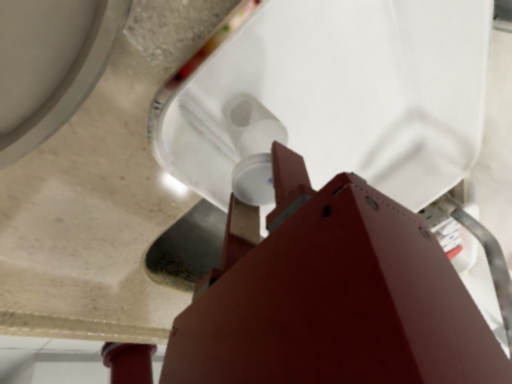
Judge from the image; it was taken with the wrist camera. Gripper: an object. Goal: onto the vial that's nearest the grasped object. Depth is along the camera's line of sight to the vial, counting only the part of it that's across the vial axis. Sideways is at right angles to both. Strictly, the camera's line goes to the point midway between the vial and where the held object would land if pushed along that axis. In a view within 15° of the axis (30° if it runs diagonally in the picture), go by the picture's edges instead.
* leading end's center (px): [262, 177]
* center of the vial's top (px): [264, 144]
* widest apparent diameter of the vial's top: 55 px
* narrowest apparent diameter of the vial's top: 42 px
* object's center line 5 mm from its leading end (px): [262, 182]
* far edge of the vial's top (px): [274, 162]
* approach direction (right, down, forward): [-0.35, -0.63, 0.69]
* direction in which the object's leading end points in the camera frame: [-0.08, -0.73, 0.68]
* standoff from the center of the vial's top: 17.4 mm
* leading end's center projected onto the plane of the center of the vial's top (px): [253, 163]
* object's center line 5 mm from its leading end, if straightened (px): [264, 181]

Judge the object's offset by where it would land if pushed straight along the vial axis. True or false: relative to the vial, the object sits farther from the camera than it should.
True

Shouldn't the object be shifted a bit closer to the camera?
Yes

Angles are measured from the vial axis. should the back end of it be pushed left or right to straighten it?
right

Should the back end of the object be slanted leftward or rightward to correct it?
It should be slanted rightward.
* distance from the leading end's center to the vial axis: 16.3 mm
